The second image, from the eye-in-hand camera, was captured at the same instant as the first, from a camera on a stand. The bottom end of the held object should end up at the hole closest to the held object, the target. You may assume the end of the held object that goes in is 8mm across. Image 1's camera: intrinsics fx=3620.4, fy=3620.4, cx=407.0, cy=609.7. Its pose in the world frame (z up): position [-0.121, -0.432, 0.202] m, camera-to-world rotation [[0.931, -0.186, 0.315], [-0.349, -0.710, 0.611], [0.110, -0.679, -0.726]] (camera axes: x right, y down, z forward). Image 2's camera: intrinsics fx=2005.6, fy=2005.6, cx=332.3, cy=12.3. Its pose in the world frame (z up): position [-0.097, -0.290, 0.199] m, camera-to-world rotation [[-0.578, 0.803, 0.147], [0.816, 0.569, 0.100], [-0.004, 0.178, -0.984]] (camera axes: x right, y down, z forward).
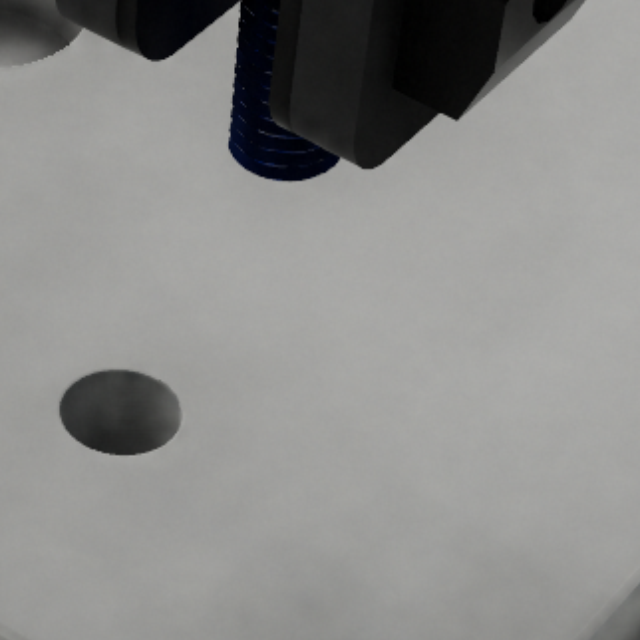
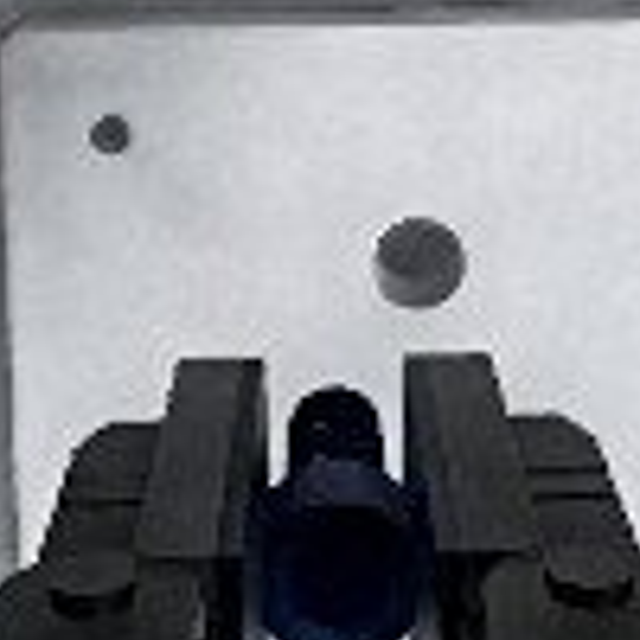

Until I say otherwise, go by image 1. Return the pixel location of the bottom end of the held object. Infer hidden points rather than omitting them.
[286, 146]
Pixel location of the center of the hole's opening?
[121, 411]
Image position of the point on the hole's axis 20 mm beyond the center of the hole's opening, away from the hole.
[136, 206]
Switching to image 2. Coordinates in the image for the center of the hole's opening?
[417, 264]
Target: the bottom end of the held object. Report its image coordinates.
[334, 430]
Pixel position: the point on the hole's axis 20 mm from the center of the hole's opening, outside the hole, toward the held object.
[426, 334]
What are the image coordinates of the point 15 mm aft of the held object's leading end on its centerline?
[336, 506]
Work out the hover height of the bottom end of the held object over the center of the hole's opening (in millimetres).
25.8
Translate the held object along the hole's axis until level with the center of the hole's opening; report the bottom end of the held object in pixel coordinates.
[335, 328]
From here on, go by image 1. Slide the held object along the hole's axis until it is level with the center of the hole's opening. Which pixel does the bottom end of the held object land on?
[256, 413]
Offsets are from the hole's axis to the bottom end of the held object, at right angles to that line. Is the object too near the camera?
No
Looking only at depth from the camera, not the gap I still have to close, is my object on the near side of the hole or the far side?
It's on the far side.
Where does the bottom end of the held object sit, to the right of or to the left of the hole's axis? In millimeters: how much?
10.1 mm right
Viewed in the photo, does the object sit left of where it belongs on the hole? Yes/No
No
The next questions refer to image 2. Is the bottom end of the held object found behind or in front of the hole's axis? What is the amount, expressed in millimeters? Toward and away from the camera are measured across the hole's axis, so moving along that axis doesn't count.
5.9 mm behind
